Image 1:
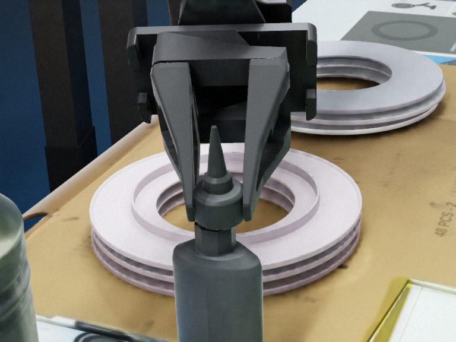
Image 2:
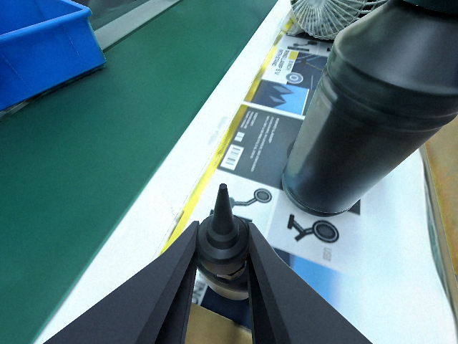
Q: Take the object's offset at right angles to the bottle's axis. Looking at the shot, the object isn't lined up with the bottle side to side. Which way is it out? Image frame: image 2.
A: Left
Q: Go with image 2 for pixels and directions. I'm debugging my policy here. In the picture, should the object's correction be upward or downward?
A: Downward
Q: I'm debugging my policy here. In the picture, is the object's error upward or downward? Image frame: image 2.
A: Upward
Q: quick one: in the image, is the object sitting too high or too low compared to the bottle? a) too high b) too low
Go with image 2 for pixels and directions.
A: a
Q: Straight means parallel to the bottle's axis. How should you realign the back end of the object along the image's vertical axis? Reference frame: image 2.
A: Tilt it down
